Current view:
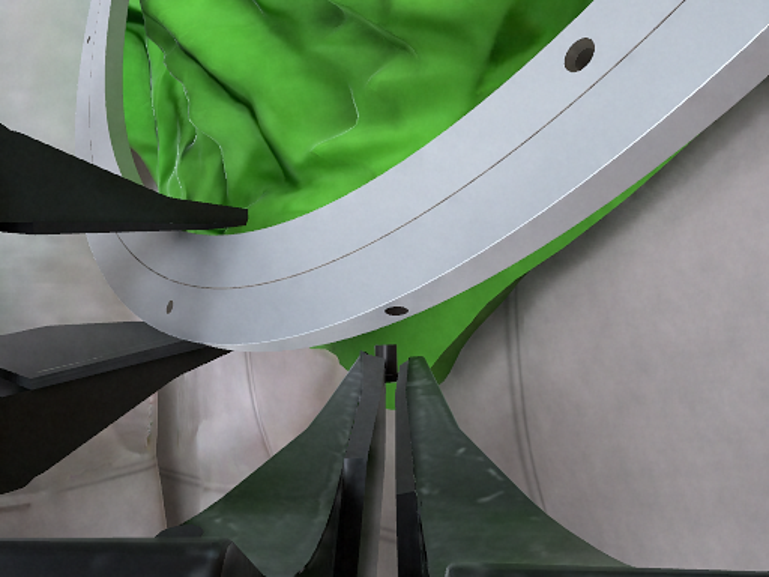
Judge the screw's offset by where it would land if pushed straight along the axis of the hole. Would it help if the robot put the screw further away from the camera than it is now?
No
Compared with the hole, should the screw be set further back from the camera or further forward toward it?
Further forward
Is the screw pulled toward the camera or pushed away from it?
pushed
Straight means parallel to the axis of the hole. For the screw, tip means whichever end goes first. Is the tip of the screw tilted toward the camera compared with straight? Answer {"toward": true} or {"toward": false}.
{"toward": true}
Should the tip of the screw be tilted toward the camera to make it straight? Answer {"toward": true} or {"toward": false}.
{"toward": false}
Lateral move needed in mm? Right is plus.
2.1 mm
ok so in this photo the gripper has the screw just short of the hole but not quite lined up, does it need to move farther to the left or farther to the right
farther to the right
